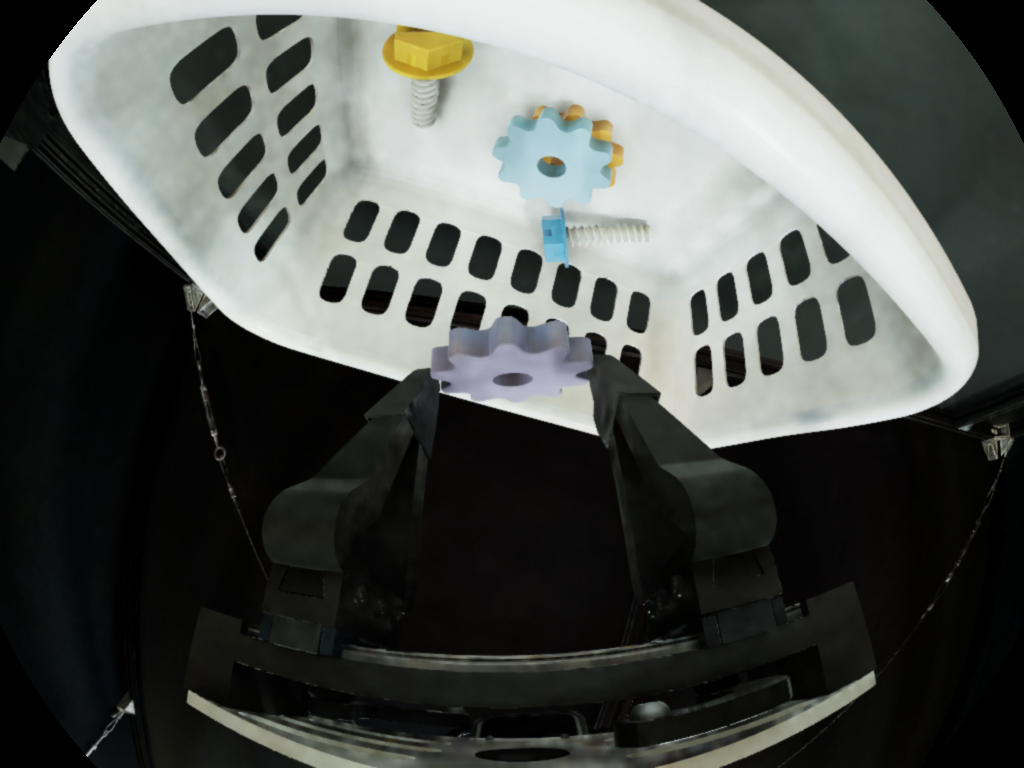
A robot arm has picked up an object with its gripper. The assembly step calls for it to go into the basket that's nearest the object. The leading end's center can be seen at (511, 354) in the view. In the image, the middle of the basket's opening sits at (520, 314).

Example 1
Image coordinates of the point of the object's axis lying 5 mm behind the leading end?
(512, 368)

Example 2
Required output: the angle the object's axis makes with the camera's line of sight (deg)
67°

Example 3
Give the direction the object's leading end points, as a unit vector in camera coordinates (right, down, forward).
[-0.04, -0.94, 0.33]

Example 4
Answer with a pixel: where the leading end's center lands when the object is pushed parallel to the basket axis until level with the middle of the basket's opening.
(518, 327)

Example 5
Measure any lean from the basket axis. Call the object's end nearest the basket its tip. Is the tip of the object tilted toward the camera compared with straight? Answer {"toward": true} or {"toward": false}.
{"toward": false}

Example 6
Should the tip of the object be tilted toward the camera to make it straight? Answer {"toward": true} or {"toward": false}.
{"toward": true}

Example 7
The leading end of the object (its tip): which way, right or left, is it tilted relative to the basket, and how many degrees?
Left, 15°

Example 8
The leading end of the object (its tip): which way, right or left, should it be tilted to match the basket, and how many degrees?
Right, 15°

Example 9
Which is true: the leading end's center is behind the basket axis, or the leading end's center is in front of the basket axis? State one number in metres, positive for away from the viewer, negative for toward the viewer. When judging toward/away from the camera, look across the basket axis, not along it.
0.0109

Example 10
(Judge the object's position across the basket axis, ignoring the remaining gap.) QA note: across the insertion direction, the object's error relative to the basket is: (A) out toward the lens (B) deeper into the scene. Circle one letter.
B

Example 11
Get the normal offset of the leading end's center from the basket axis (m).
0.0109 m
